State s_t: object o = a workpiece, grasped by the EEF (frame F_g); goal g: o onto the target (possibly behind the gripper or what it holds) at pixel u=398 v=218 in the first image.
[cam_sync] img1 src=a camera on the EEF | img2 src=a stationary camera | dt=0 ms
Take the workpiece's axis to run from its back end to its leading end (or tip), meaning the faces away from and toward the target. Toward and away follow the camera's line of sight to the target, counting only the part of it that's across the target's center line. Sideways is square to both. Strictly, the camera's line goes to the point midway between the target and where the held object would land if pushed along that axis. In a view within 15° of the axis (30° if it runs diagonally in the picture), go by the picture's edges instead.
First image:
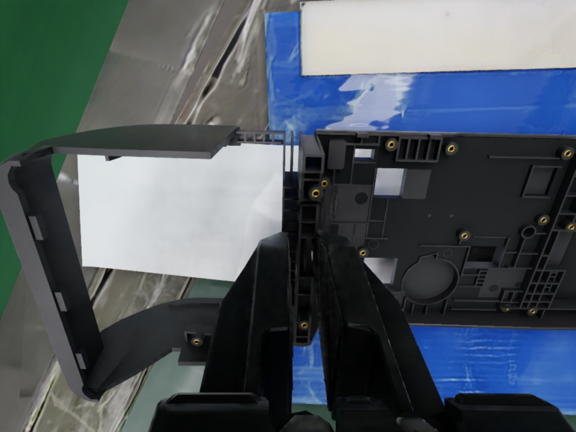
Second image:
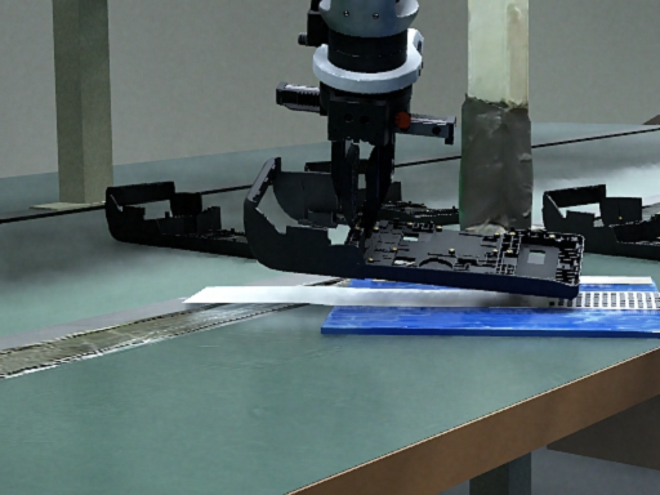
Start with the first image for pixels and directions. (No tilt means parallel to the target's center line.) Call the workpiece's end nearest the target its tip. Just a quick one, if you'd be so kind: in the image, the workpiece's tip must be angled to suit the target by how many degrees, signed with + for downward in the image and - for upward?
+14.2°
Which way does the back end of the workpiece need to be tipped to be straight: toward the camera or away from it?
The back end needs to be tipped toward the camera.
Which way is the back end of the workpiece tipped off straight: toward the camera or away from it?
The back end is tipped away from the camera.
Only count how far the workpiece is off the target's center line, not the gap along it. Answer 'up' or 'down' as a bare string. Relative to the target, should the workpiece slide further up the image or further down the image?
up
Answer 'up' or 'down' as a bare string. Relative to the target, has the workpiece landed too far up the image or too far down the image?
down
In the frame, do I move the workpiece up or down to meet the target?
up
